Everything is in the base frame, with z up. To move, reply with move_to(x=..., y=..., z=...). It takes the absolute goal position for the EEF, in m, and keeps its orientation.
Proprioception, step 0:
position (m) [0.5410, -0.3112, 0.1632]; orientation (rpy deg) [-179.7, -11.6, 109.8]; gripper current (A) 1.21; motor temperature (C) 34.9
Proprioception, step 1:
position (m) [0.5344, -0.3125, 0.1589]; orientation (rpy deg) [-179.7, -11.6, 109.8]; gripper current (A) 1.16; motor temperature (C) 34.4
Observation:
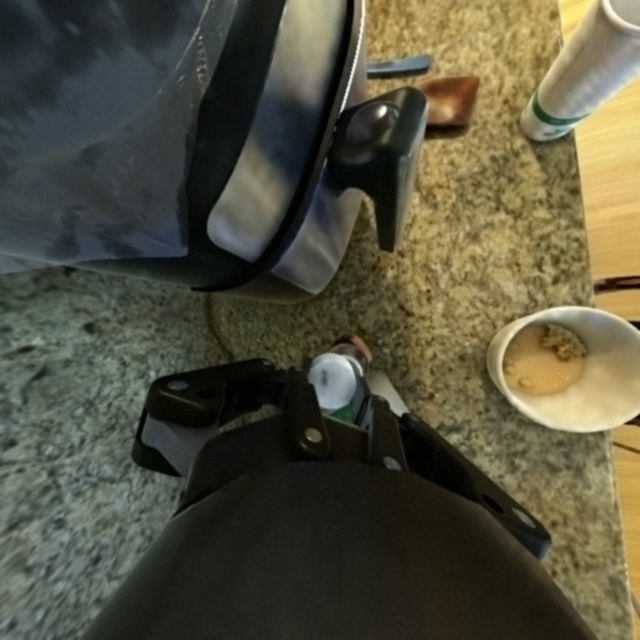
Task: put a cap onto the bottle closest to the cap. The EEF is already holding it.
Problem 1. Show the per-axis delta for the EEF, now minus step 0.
[-0.0066, -0.0013, -0.0043]
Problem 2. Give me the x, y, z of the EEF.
[0.5344, -0.3125, 0.1589]
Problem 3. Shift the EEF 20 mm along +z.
move_to(x=0.5344, y=-0.3125, z=0.1789)
